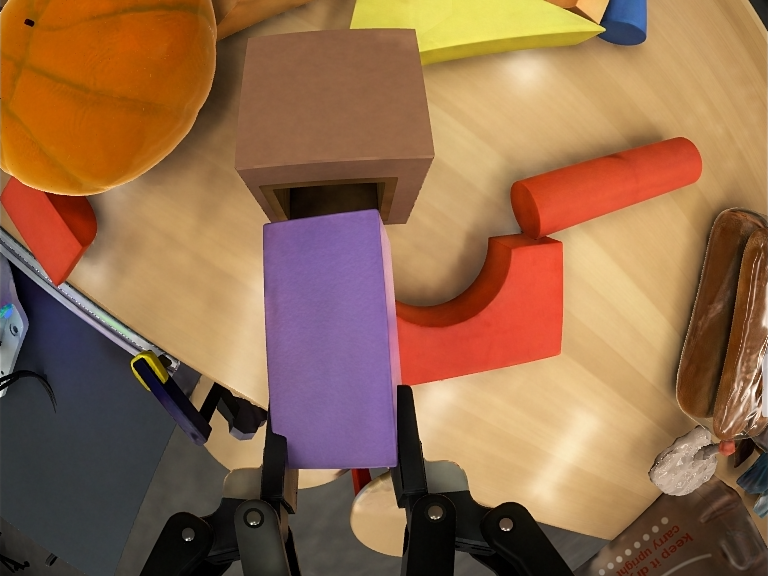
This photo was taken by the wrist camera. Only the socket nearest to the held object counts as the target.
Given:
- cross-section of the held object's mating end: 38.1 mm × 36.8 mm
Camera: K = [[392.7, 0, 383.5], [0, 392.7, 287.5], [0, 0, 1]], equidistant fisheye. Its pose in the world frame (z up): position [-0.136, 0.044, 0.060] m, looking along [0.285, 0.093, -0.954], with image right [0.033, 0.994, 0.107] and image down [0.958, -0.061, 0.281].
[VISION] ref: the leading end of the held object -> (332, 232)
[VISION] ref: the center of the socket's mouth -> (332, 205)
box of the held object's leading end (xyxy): [261, 207, 390, 251]
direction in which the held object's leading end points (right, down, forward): [-0.08, -0.99, 0.15]
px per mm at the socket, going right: 2.7
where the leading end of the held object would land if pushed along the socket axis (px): (331, 198)

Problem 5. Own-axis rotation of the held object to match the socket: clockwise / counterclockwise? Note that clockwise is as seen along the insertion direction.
clockwise

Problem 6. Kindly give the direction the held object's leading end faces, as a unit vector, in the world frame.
[-0.90, -0.01, -0.43]

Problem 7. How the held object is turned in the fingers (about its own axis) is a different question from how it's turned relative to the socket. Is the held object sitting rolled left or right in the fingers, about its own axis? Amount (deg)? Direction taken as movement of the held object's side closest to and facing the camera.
left, 11°

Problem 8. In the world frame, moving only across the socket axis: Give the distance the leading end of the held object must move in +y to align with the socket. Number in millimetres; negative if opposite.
0

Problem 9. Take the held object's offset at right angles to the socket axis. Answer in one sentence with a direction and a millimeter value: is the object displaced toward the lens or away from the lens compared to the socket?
It is displaced 7 mm toward the lens.

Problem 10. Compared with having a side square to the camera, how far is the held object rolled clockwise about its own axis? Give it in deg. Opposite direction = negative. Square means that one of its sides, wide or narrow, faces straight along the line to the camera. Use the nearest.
-12

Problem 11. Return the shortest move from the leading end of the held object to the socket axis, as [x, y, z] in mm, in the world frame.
[3.0, 0.0, -6.5]
